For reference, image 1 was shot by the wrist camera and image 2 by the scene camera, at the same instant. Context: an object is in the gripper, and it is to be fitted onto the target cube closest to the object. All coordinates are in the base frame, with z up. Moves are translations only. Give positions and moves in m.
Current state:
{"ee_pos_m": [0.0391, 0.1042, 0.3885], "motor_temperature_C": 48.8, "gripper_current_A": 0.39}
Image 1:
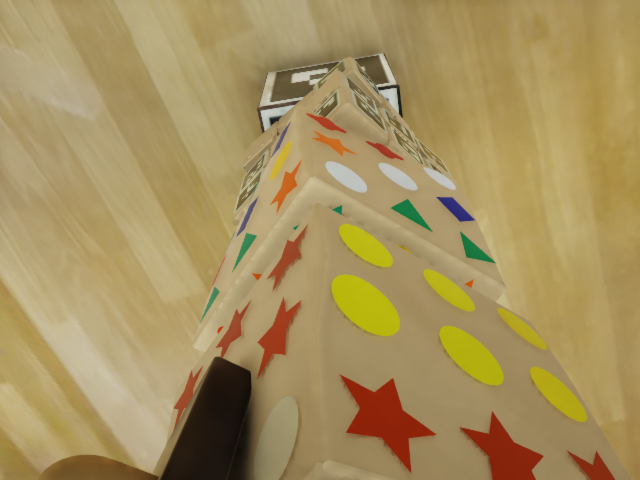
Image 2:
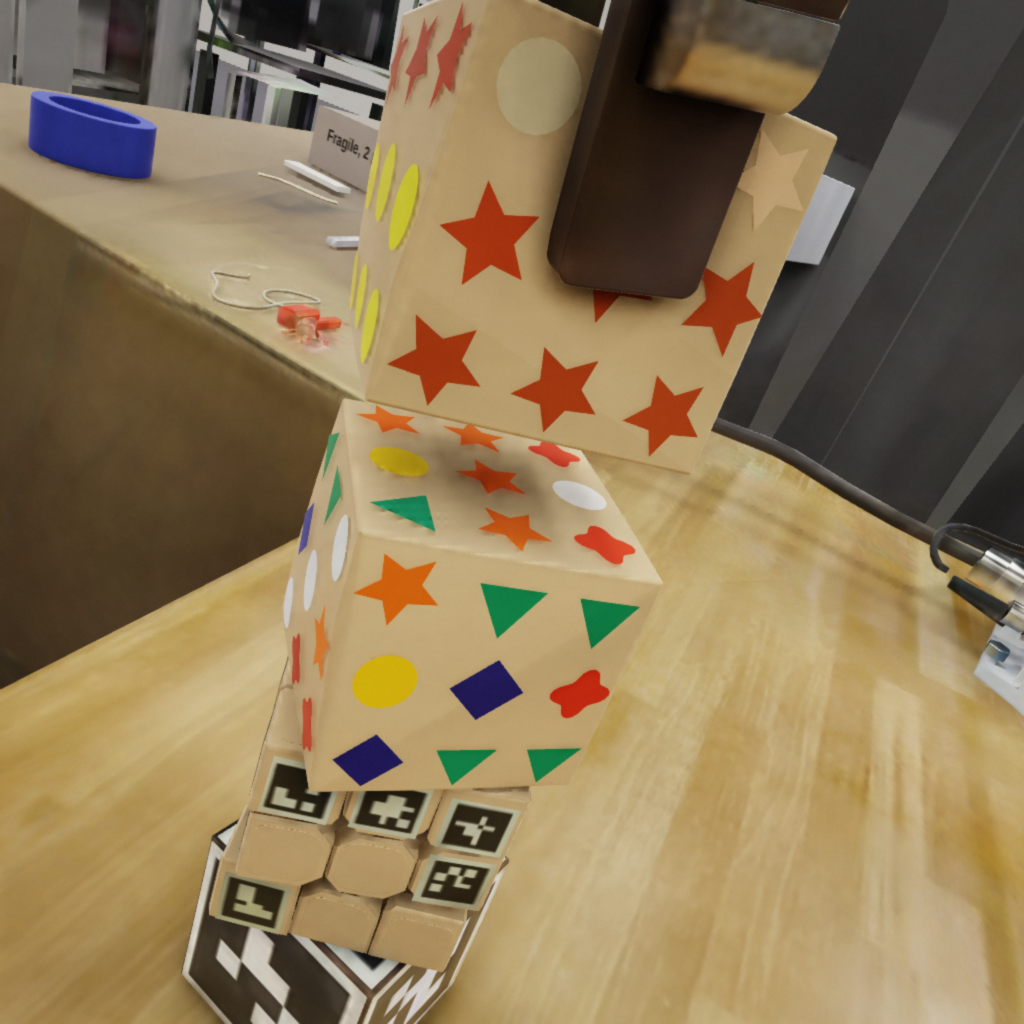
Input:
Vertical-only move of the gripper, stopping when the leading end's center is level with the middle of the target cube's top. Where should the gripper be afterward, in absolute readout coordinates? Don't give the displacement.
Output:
[0.0391, 0.1042, 0.3696]
